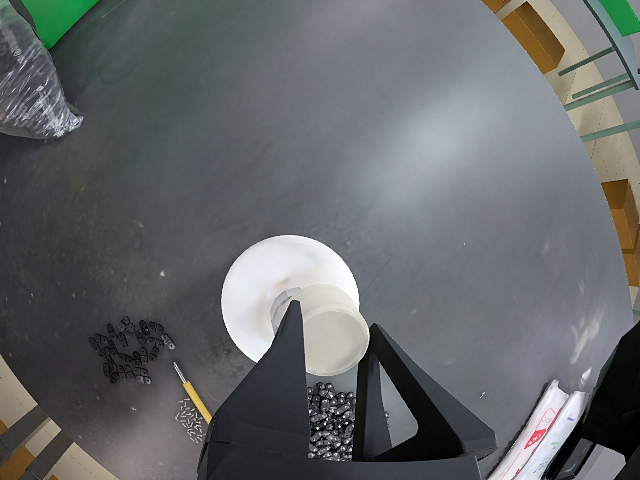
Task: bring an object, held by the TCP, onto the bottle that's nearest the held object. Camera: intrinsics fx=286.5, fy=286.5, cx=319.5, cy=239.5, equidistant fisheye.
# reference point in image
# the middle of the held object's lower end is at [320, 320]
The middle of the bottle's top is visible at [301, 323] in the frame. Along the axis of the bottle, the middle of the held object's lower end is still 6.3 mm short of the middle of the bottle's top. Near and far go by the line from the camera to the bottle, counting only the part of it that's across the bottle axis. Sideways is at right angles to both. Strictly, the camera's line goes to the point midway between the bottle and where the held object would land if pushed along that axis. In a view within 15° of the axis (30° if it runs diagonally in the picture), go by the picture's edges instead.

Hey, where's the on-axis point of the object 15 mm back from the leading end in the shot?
[325, 333]
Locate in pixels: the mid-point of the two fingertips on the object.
[332, 321]
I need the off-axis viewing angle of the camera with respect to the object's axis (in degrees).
26 degrees
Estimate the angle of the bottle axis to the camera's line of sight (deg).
18 degrees
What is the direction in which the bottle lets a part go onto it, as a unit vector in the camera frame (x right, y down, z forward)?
[-0.20, 0.00, 0.98]
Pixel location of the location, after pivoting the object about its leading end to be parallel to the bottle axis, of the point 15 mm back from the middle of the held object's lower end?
[327, 329]
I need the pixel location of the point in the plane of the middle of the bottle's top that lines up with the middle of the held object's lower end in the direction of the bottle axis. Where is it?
[318, 317]
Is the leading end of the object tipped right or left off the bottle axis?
Right
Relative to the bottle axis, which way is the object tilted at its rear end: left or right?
Left
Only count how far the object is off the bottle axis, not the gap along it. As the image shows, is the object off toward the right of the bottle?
Yes
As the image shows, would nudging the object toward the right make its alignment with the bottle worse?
Yes
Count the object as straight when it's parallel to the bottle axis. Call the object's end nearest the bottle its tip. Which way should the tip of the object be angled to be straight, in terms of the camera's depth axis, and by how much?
Away from the camera, 6°
